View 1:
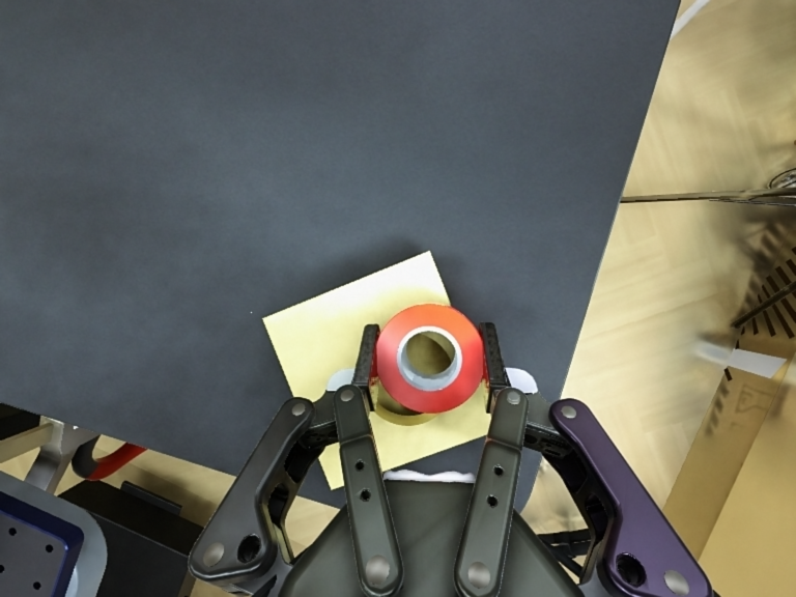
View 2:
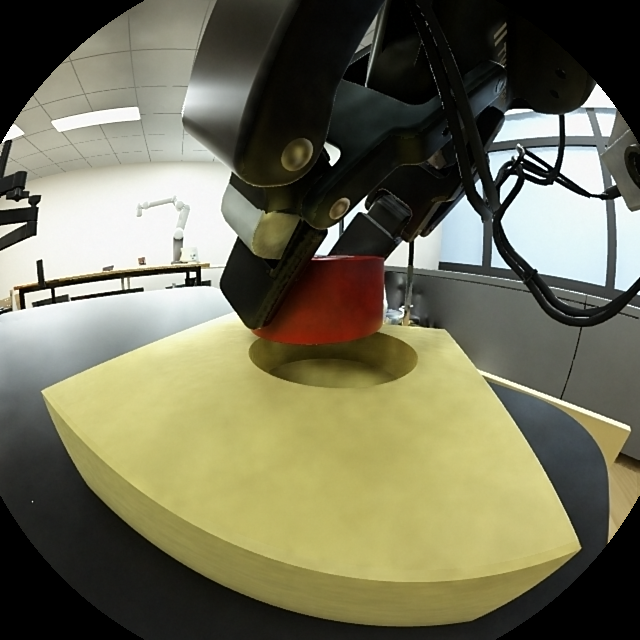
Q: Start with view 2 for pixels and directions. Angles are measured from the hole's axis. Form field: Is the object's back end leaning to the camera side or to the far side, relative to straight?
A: The back end leans 2° to the camera side.
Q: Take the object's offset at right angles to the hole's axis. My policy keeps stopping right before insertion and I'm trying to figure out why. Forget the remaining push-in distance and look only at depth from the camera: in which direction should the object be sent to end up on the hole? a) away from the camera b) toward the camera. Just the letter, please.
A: b
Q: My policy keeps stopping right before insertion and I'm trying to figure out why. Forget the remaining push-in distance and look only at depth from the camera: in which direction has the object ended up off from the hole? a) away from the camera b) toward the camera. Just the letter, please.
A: a
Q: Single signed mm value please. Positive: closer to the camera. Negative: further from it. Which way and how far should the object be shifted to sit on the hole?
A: 20.3
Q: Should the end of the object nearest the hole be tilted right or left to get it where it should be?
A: left
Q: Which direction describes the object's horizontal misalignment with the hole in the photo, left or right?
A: Left
